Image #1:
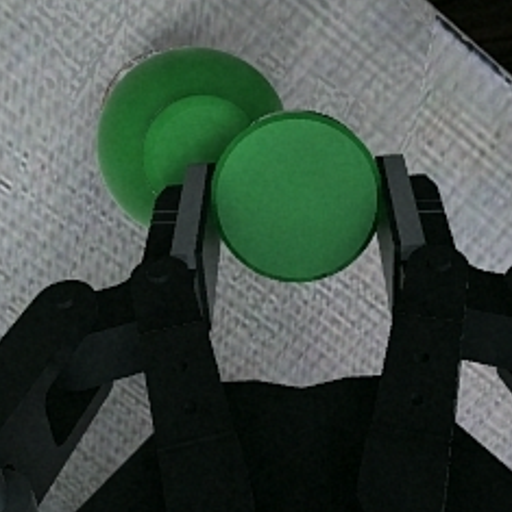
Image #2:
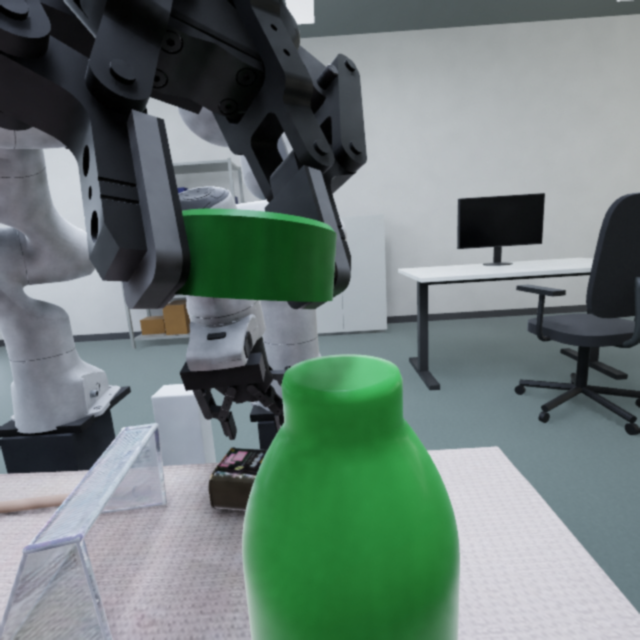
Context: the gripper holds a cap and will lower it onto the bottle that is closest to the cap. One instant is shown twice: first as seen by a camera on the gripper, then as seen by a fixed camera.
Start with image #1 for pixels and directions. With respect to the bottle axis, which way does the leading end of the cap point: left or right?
Right
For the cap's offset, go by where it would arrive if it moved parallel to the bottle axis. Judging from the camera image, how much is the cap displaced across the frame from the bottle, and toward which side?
22 mm toward the right
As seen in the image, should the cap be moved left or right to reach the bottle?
Left
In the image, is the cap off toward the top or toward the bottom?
Bottom
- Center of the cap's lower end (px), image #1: [296, 188]
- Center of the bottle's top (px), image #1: [203, 155]
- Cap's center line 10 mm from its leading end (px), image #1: [296, 194]
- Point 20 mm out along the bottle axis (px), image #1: [207, 161]
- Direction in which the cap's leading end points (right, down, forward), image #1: [0.02, -0.05, 1.00]
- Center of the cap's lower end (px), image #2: [252, 295]
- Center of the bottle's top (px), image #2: [341, 371]
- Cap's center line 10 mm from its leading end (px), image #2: [254, 254]
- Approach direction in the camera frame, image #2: [0.06, 0.98, 0.21]
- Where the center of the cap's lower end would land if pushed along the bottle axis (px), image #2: [261, 387]
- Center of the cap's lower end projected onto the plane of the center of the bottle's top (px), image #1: [282, 178]
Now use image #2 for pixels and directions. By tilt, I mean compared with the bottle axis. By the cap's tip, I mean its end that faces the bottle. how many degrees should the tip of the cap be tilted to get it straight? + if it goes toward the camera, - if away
-6°
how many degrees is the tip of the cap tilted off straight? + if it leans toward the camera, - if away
+6°
